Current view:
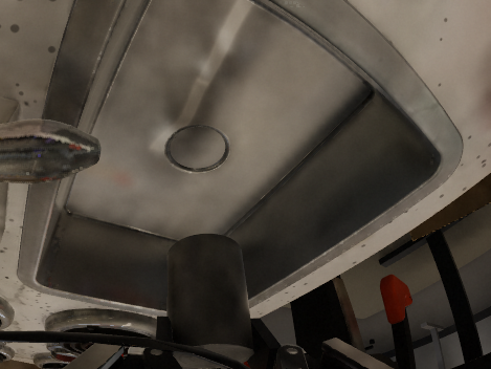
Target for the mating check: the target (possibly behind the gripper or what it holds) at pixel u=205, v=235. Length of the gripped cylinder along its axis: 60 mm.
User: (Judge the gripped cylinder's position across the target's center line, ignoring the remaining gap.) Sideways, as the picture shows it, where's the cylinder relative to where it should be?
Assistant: Too far left

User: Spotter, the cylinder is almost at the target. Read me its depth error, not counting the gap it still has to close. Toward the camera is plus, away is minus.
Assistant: -18.9 mm

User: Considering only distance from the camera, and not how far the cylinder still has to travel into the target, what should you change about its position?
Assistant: Move it closer to the camera

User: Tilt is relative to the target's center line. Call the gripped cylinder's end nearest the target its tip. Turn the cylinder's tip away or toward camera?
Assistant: toward

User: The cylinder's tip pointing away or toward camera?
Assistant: away
